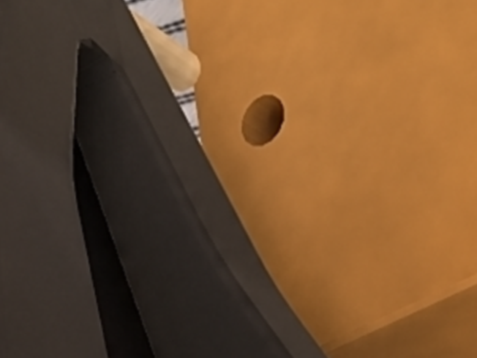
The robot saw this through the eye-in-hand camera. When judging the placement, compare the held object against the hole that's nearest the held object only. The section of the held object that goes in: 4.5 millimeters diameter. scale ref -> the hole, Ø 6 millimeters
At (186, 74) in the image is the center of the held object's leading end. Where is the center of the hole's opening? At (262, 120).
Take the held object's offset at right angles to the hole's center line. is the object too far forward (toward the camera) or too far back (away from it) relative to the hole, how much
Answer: too far forward, 1.8 mm
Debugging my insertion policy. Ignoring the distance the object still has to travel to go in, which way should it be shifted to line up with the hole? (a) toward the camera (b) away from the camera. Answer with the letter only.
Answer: b
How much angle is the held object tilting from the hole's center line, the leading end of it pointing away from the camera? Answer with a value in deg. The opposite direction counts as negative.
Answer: 5
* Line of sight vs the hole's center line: 44 degrees
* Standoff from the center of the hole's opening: 14.8 mm
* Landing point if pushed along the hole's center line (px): (271, 130)
